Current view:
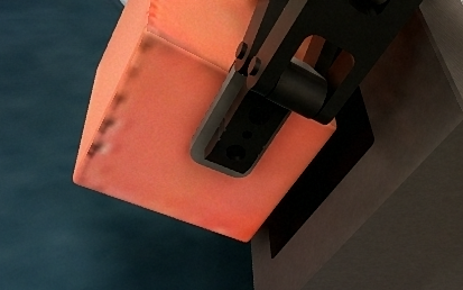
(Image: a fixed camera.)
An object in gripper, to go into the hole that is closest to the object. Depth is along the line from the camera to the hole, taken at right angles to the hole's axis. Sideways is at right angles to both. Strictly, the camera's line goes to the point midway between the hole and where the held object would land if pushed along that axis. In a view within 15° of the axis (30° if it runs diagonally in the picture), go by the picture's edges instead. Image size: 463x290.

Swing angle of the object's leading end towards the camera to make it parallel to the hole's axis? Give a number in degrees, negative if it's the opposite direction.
-1
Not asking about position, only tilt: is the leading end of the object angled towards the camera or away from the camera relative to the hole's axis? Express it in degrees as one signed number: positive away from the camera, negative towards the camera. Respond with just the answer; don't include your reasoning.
-1
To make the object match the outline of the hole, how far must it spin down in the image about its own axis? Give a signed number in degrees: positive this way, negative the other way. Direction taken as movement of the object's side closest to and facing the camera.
0
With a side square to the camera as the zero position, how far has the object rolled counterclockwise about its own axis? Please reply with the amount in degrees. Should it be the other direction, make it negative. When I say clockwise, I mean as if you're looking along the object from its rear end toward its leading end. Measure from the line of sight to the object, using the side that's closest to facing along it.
-31
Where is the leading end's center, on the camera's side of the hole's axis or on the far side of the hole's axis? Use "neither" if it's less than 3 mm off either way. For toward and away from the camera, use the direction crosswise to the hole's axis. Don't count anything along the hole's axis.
Far side
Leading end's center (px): [282, 132]
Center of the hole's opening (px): [307, 142]
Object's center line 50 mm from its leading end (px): [166, 77]
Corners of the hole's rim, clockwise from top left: [342, 29], [375, 141], [271, 260], [259, 143]
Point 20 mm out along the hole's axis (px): [264, 121]
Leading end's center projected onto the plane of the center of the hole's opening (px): [295, 138]
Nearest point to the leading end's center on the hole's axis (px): [294, 136]
